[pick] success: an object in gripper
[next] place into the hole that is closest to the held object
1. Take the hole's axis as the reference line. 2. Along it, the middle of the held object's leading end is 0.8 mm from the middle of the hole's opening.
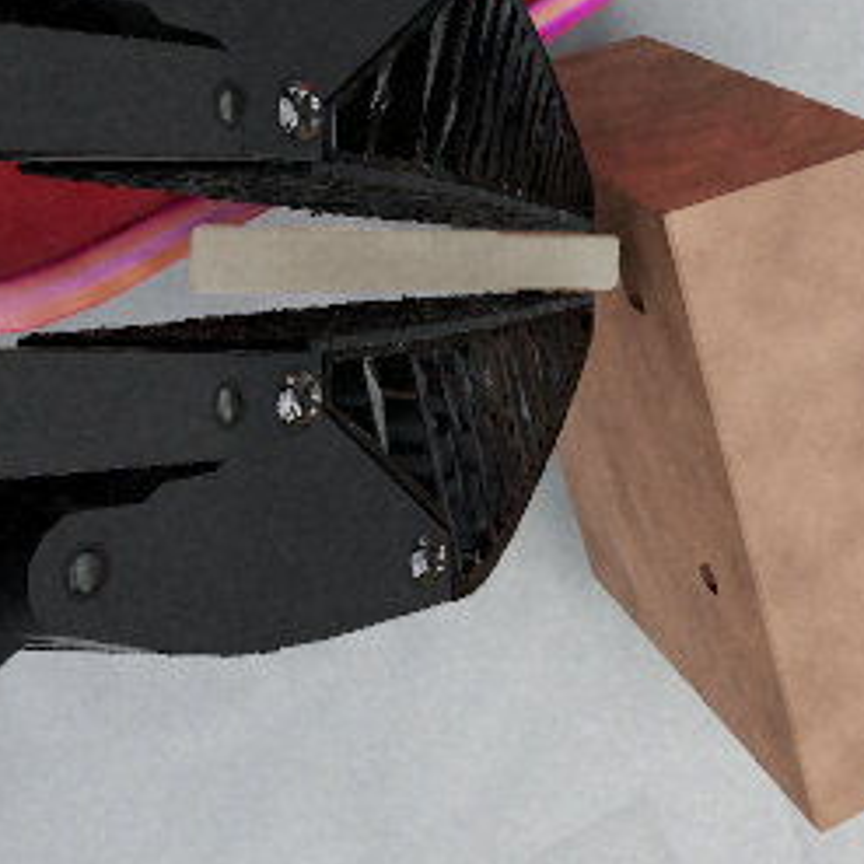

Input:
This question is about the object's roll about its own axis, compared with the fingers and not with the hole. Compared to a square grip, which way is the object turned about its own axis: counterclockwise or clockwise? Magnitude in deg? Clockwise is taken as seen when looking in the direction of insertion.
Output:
Can't tell exactly from this view: somewhere between 18 degrees clockwise and 10 degrees counterclockwise. A closer look or another angle would help.

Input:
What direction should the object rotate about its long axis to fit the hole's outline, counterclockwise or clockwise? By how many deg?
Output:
Hard to tell from this view: somewhere between 21 degrees clockwise and 8 degrees counterclockwise. A closer look or another angle would help.

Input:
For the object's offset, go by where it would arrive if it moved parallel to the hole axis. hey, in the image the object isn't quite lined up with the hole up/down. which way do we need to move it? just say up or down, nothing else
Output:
down

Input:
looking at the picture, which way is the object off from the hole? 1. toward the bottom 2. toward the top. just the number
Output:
2

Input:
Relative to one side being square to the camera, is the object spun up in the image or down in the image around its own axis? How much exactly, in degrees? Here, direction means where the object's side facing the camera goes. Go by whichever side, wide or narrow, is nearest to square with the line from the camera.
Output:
Can't tell exactly from this view: probably between 2 degrees up and 26 degrees down. A closer look or another angle would help.

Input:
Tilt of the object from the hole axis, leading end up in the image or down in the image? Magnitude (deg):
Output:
19 degrees down

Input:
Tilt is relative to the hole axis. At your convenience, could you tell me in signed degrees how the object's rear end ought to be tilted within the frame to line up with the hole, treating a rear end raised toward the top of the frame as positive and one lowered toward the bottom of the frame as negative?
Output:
-19°
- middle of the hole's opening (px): (628, 274)
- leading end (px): (615, 262)
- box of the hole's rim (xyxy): [611, 233, 645, 315]
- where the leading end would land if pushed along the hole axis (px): (622, 260)
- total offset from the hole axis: 1.9 mm
